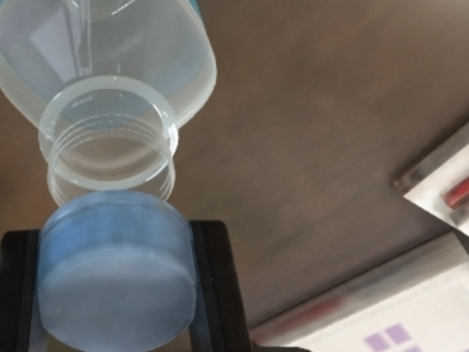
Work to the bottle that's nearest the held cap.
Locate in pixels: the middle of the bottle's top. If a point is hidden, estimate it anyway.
[112, 183]

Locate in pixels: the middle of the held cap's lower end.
[116, 247]

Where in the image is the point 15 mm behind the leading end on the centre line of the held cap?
[118, 305]

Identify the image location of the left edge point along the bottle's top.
[47, 187]

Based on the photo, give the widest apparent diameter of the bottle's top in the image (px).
128 px

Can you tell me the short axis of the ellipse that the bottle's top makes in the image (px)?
96 px

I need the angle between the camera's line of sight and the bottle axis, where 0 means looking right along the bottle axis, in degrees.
41°

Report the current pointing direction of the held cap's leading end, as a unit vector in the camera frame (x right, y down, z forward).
[-0.06, -0.63, 0.78]

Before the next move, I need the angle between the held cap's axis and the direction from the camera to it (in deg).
45°

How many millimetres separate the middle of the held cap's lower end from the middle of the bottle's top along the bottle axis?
13 mm

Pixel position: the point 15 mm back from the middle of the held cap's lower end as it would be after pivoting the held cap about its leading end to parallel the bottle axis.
[120, 307]

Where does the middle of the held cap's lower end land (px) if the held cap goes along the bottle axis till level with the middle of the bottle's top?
[113, 204]

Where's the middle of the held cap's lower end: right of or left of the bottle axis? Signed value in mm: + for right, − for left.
0

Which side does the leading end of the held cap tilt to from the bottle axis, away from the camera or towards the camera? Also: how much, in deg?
Away, 3°

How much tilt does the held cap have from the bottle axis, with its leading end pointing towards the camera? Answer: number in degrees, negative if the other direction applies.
-3

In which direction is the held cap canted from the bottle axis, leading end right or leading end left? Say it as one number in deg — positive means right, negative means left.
1

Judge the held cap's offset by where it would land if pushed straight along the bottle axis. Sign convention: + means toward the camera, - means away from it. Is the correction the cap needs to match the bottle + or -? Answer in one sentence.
The correction is +.

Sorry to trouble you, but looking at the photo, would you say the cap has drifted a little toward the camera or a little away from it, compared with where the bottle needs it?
away
